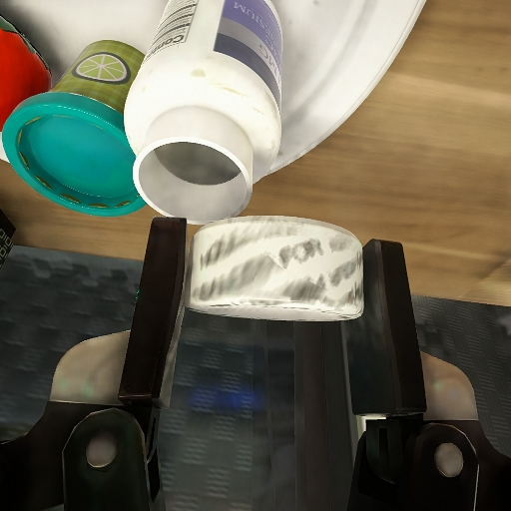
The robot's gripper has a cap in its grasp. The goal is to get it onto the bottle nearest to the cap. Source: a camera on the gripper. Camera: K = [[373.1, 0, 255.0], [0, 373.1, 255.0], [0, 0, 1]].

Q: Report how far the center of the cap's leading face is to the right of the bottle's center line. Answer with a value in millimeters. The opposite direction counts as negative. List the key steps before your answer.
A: Leading end at [276, 241], bottle at [193, 186]
Gap along the axis ≈ 17.1 mm
Pushed straight on, it lands at [277, 189]
Its miss has a component of 84.1 px right
Scale that way ≈ 3.83 px/mm
Offset = 84.1 / 3.83 = 22.0 mm
Final answer: 22.0
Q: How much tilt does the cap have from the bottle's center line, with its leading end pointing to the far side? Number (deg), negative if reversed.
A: -22
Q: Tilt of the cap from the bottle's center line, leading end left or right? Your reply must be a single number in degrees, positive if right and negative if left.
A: -1
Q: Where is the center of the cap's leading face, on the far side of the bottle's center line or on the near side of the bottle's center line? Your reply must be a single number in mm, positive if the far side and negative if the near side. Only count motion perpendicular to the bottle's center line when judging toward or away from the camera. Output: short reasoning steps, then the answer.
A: Leading end at [276, 241], bottle at [193, 186]
Gap along the axis ≈ 17.1 mm
Pushed straight on, it lands at [277, 189]
Its miss has a component of 8.0 px to the near side
Scale that way ≈ 2.76 px/mm
Offset = 8.0 / 2.76 = 2.9 mm
Final answer: -2.9
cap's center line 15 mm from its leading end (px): [273, 305]
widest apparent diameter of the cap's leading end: 168 px
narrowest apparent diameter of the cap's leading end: 47 px
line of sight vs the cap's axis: 74 degrees
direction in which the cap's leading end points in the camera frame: [0.06, -0.97, 0.24]
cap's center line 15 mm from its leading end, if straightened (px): [275, 297]
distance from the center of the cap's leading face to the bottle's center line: 22.1 mm
